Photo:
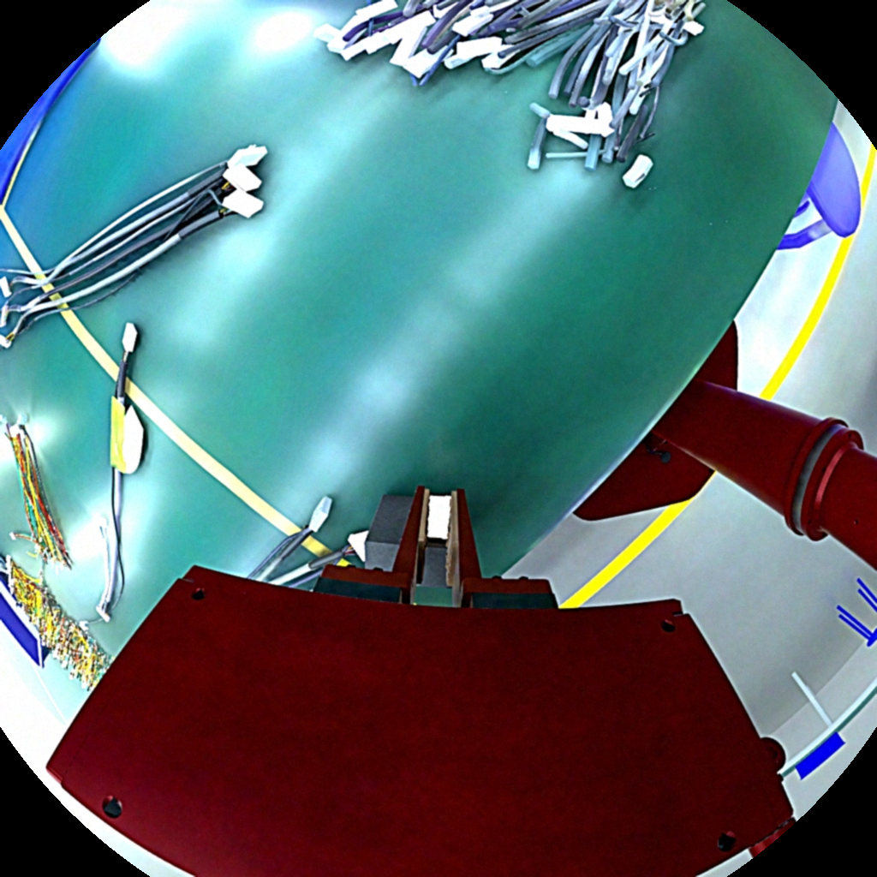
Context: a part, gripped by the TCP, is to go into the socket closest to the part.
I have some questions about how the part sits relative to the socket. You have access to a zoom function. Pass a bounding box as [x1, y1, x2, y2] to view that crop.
[380, 470, 480, 570]
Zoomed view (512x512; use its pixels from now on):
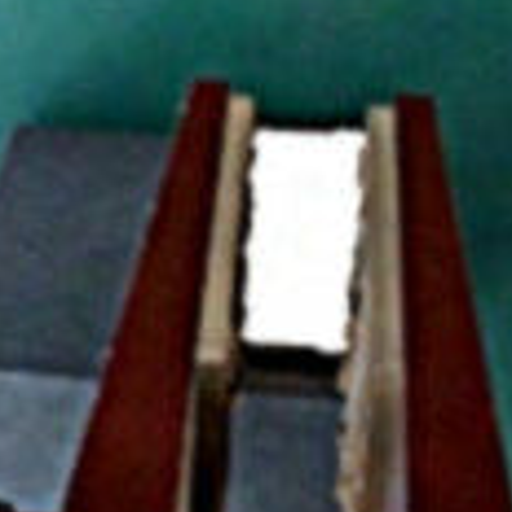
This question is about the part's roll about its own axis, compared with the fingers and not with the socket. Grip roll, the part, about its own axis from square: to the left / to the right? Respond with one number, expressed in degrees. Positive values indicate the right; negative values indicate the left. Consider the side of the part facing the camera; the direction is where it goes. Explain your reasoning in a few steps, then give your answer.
Across its leading end, its midline runs from (240, 328) to (344, 335)
Square in the fingers, that would run from (240, 328) to (344, 336)
So it's rolled about 1° to the right
Final answer: 1
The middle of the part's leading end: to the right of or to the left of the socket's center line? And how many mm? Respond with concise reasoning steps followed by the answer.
Leading end at (292, 332), socket at (314, 352)
Gap along the axis ≈ 0.7 mm
Pushed straight in, it lands at (292, 338)
Its miss has a component of 23.1 px to the left
Scale that way ≈ 10.96 px/mm
Offset = 23.1 / 10.96 = 2.1 mm
Final answer: Left, 2.1 mm
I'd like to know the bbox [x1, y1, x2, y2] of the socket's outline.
[245, 325, 381, 379]
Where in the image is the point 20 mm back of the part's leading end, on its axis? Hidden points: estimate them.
(308, 148)
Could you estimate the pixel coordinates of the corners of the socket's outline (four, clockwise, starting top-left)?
(249, 325), (380, 334), (381, 379), (245, 369)
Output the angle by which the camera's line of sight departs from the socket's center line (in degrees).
57 degrees
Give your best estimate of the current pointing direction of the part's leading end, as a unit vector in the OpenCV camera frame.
[-0.07, 0.93, 0.36]
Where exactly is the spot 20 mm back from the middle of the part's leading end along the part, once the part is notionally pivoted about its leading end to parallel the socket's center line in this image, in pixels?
(307, 141)
